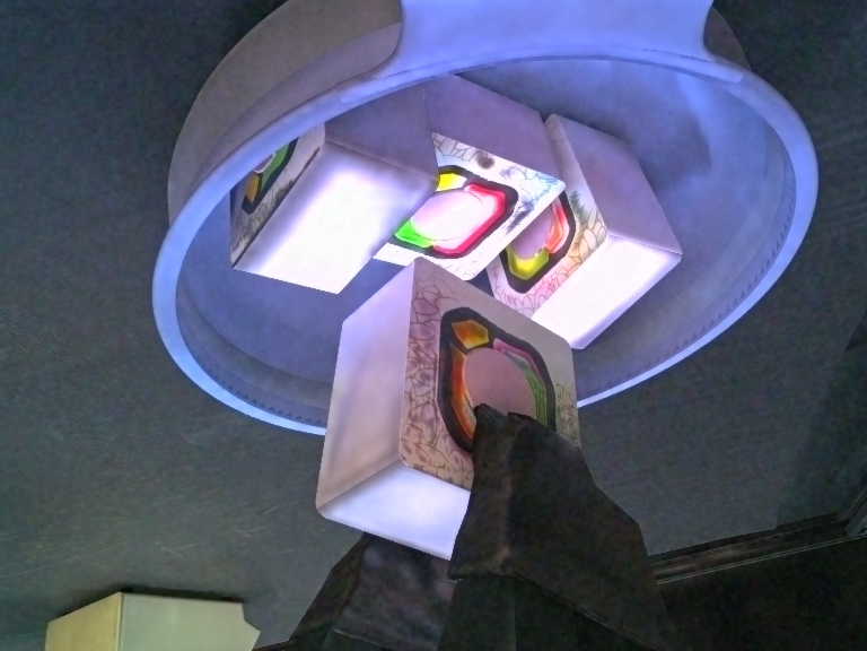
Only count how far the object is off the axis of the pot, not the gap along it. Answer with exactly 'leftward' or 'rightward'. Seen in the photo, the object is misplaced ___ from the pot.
leftward

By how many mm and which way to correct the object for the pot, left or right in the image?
6.3 mm right

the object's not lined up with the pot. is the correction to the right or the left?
to the right

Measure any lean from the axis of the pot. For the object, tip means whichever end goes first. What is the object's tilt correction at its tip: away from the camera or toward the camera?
The tip needs 9° toward the camera.

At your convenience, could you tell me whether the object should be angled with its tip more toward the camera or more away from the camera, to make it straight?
Toward

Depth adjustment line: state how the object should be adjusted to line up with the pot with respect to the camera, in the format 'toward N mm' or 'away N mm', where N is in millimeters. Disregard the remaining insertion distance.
away 2.2 mm

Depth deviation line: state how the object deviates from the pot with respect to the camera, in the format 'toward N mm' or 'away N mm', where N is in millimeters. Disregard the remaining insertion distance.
toward 2.2 mm

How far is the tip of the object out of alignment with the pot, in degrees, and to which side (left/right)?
10 degrees, right

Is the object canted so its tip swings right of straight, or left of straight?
Right
